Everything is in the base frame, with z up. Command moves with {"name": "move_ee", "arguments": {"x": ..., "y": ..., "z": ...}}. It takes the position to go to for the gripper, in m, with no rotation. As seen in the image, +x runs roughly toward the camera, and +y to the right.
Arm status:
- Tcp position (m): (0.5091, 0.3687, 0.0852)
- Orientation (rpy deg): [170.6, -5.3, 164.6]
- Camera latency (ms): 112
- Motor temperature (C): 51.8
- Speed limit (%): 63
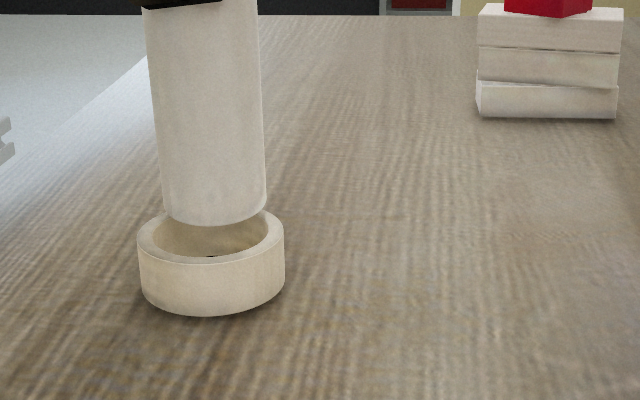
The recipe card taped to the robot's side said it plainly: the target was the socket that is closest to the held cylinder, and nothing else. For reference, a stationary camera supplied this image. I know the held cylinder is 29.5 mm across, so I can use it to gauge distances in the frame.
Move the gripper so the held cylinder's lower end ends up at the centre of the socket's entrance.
{"name": "move_ee", "arguments": {"x": 0.5182, "y": 0.3673, "z": 0.0801}}
